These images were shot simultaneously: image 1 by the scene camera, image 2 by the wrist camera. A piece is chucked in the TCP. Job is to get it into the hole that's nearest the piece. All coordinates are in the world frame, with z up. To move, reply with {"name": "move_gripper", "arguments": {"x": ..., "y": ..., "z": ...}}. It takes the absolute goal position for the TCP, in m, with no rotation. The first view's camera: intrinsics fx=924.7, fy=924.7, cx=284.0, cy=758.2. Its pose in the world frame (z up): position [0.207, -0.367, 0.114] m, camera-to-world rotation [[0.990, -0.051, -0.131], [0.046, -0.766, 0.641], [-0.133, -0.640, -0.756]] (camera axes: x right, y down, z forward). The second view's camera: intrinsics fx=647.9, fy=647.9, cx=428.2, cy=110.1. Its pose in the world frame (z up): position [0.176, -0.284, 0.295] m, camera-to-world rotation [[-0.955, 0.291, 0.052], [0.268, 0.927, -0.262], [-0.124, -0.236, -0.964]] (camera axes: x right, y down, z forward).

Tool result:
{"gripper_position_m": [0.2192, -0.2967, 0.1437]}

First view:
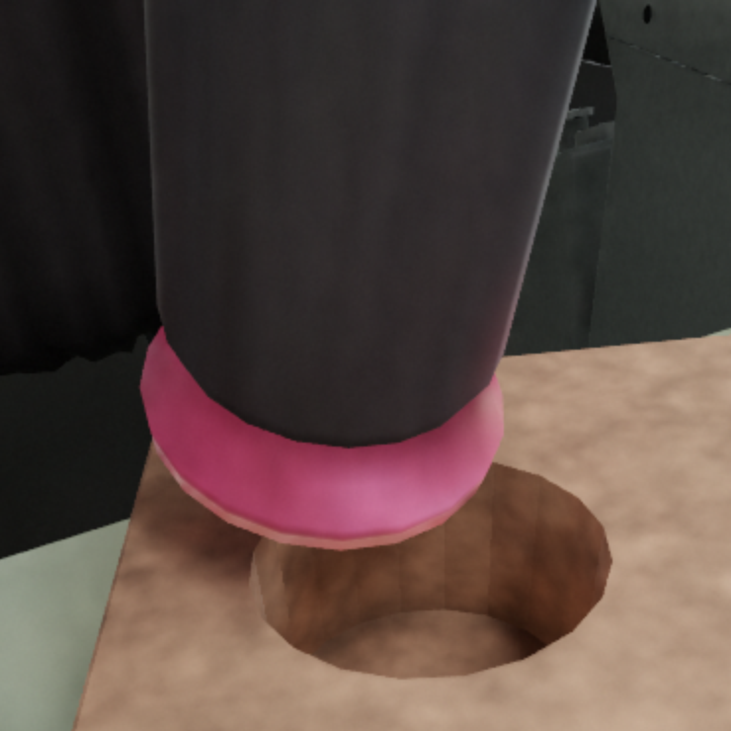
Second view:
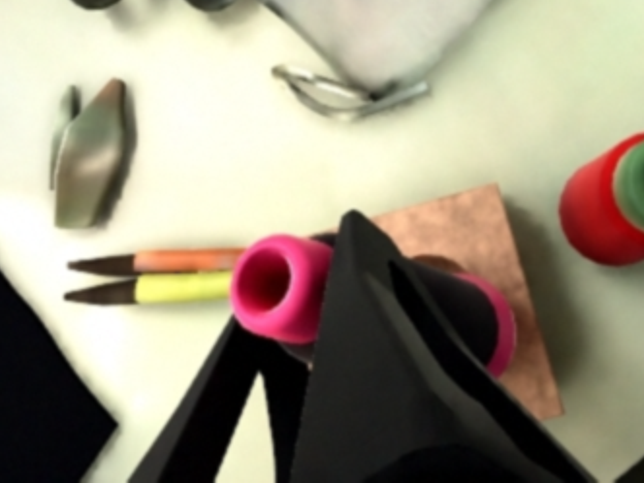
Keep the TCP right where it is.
{"name": "move_gripper", "arguments": {"x": 0.2192, "y": -0.2967, "z": 0.1437}}
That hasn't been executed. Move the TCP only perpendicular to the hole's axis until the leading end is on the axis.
{"name": "move_gripper", "arguments": {"x": 0.2303, "y": -0.3070, "z": 0.1437}}
